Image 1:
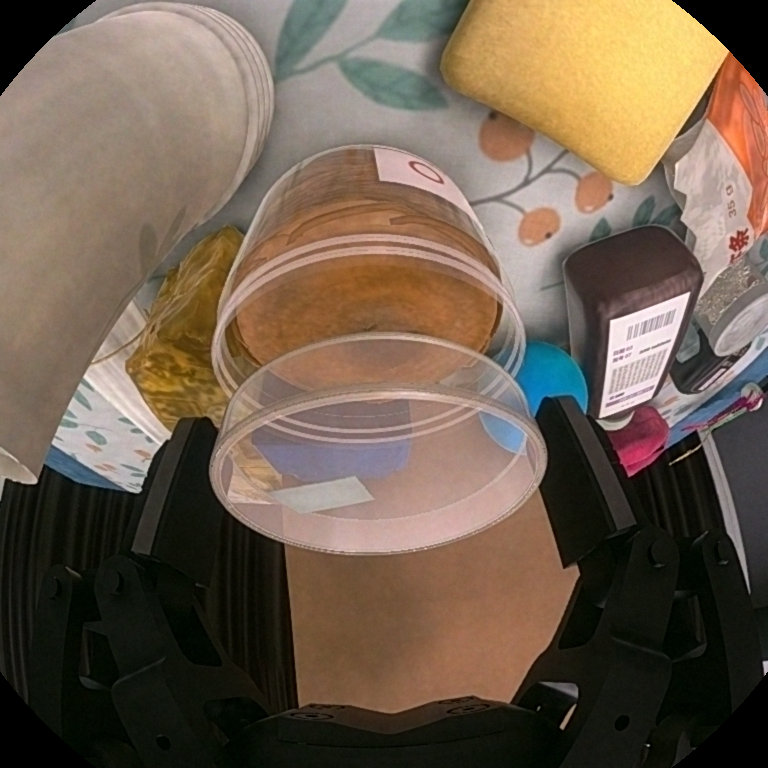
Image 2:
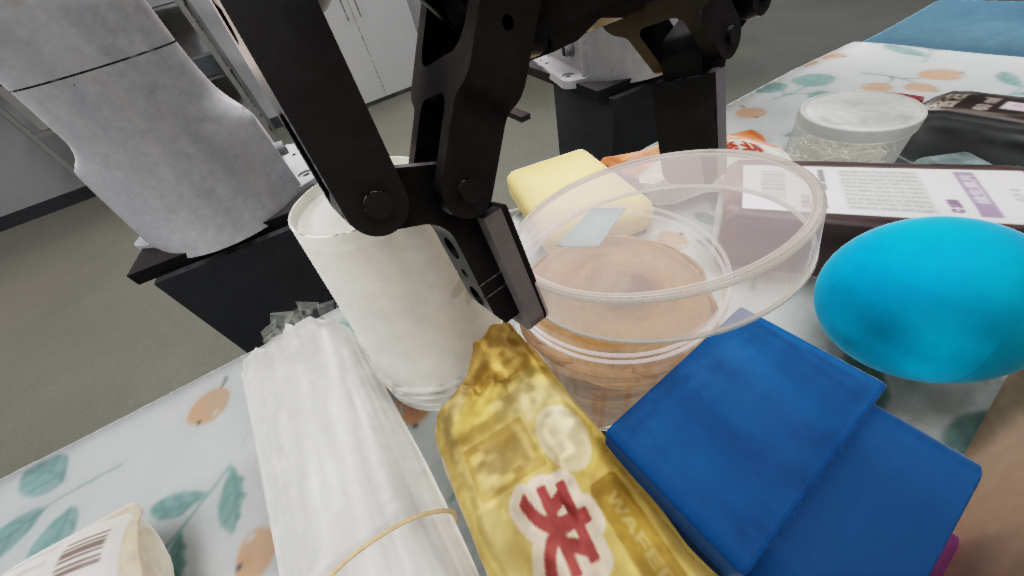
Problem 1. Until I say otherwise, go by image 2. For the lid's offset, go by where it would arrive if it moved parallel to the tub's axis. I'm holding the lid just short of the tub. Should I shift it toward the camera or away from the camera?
I should shift it away from the camera.

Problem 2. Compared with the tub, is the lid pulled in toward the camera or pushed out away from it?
Pulled in

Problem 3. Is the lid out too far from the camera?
No

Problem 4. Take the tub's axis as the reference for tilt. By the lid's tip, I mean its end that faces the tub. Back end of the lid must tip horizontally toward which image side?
Right

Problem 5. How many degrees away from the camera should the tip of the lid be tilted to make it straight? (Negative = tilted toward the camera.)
8°

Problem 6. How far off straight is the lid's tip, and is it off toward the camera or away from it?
8°, toward the camera

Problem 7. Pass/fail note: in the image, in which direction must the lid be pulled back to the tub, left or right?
Left

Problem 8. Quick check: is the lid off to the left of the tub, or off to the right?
It's off to the right.

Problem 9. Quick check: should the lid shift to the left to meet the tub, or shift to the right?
It should shift to the left.
